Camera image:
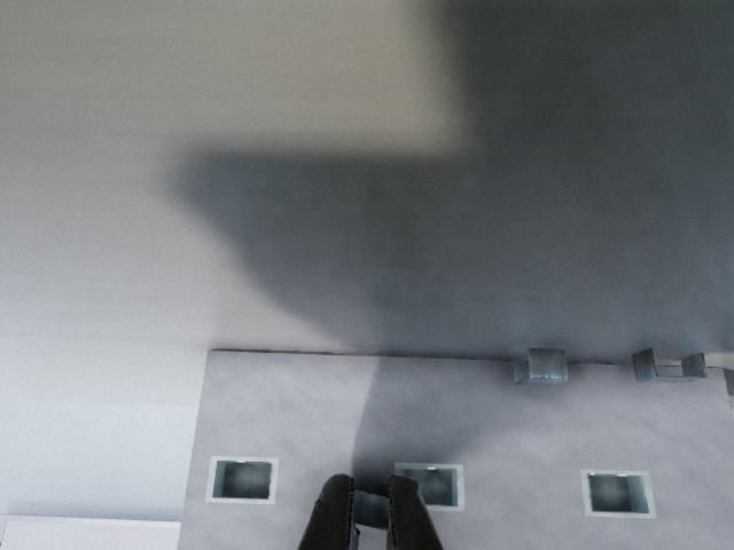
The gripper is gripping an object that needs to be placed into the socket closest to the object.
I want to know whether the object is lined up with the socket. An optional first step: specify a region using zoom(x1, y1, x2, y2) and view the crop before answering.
zoom(240, 270, 520, 550)
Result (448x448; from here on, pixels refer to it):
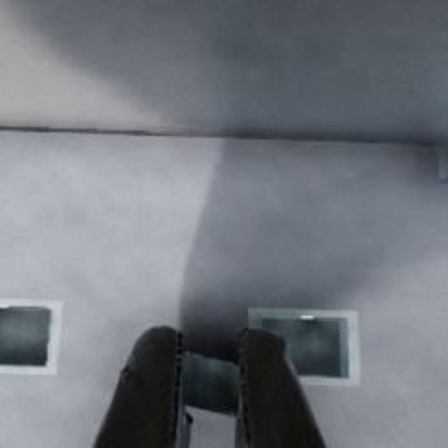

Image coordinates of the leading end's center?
(207, 383)

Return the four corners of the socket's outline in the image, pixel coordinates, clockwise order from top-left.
(258, 314), (347, 318), (349, 378), (258, 375)

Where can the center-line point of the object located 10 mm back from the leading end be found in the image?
(208, 386)

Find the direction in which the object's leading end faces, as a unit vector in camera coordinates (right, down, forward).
[-0.01, 0.38, 0.92]

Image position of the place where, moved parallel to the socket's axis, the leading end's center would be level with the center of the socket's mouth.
(207, 382)

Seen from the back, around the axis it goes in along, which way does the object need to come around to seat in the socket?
Counterclockwise

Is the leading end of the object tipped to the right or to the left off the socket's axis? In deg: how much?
0°

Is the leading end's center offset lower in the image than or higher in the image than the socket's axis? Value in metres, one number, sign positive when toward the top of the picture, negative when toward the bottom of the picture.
-0.0043

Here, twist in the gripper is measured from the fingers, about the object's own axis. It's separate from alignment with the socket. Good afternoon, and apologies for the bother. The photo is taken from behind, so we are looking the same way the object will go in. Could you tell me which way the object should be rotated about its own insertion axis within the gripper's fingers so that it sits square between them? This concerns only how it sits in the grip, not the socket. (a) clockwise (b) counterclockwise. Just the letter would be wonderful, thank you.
b

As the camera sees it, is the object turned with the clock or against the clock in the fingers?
with

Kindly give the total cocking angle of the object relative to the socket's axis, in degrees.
0
